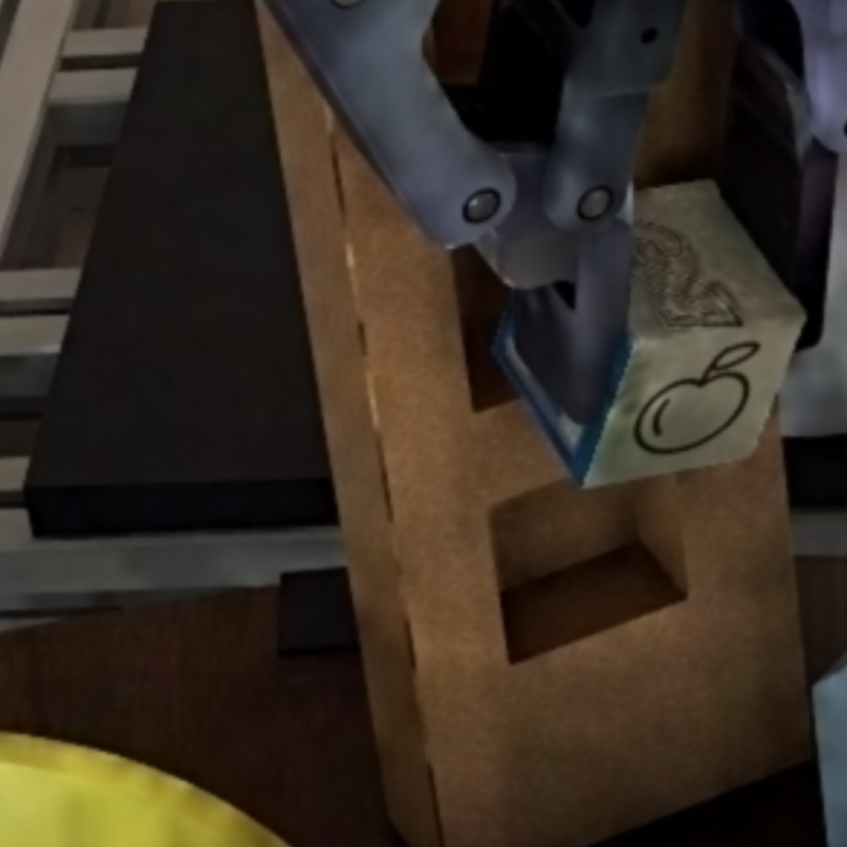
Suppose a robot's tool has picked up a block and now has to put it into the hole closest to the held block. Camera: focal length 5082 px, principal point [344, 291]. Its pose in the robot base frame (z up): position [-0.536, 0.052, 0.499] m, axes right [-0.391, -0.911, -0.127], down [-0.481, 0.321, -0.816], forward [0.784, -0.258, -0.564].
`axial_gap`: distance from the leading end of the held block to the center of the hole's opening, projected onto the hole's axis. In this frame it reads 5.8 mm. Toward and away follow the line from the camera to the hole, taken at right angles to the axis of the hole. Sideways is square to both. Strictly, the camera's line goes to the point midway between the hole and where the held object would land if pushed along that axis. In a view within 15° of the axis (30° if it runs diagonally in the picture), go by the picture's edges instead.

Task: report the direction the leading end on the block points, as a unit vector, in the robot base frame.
[0.96, 0.01, 0.27]
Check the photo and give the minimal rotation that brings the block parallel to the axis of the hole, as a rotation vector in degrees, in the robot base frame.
[0, 16, -1]
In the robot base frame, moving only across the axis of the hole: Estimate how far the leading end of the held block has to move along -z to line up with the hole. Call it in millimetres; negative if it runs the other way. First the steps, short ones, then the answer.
Move right ≈ -8.0 mm, along [0.00, -0.88, 0.47]
Move to the far side ≈ 3.8 mm, along [0.00, -0.47, -0.88]
z: -8.0 × 0.47 + 3.8 × -0.88 = -7.1 mm
=> 7.1
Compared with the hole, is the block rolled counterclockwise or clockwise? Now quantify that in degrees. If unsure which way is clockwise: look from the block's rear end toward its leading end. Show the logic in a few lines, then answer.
Across its leading end, its midline runs from [513, 278] to [686, 249]
Matched to the hole, that would run from [510, 297] to [690, 230]
So it's rolled about 15° clockwise
=> clockwise, 15 degrees
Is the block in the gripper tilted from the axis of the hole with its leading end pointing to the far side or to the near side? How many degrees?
near side, 14 degrees
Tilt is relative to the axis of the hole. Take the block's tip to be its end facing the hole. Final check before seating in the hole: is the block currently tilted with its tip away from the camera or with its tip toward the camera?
It is tilted with its tip 14° toward the camera.
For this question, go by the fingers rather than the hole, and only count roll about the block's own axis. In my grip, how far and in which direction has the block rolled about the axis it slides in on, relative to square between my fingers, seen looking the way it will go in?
10° clockwise
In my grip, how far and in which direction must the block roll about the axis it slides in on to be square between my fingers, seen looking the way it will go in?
10° counterclockwise
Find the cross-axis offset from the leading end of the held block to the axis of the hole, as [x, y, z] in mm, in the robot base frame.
[0.0, 5.3, -7.1]
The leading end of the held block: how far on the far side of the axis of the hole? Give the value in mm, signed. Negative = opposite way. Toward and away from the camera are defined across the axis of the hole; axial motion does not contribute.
-3.8
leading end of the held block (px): [600, 263]
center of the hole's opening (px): [556, 295]
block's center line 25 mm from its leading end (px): [679, 381]
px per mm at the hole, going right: 6.8
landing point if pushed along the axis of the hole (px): [583, 245]
